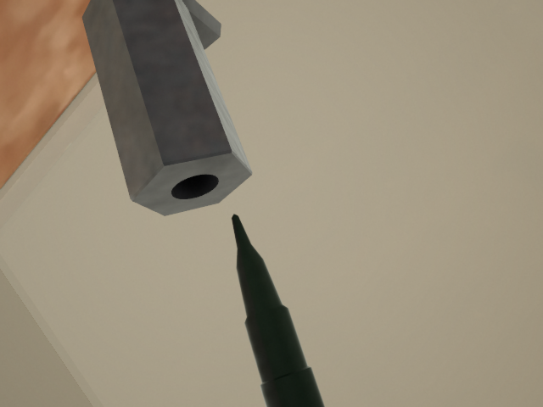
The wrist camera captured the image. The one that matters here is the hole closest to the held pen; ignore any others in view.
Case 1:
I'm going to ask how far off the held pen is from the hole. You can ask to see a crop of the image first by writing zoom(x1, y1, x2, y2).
zoom(70, 50, 360, 340)
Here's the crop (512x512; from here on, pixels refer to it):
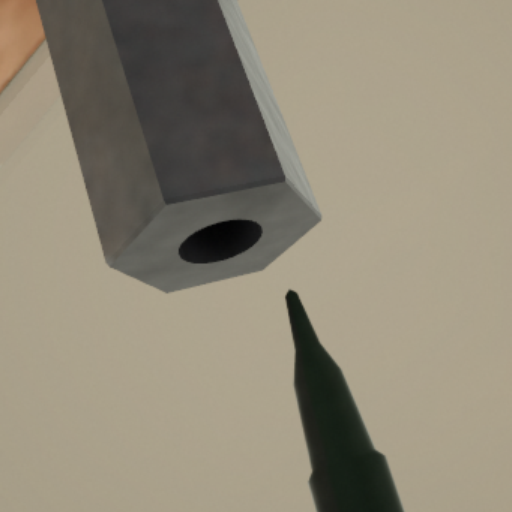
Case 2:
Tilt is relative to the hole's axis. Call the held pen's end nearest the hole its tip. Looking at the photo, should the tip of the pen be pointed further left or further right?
It should be pointed further left.
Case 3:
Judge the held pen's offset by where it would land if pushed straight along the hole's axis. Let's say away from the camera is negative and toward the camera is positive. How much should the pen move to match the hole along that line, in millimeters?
+4.8 mm
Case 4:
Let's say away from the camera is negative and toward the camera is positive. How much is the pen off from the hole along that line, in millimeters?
-4.8 mm
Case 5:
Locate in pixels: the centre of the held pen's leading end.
x=289, y=288
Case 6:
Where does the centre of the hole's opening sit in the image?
x=221, y=242
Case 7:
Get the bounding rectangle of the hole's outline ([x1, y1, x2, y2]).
[178, 219, 262, 263]
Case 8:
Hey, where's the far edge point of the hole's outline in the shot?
x=228, y=258
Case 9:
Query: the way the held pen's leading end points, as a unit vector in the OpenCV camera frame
[-0.32, -0.87, 0.37]
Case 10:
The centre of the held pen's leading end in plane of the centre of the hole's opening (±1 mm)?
No
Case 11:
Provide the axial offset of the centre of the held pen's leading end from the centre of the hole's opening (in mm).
6.6
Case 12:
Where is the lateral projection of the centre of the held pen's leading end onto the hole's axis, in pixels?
x=237, y=290
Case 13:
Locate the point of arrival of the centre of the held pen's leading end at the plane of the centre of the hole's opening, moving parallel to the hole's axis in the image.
x=272, y=242
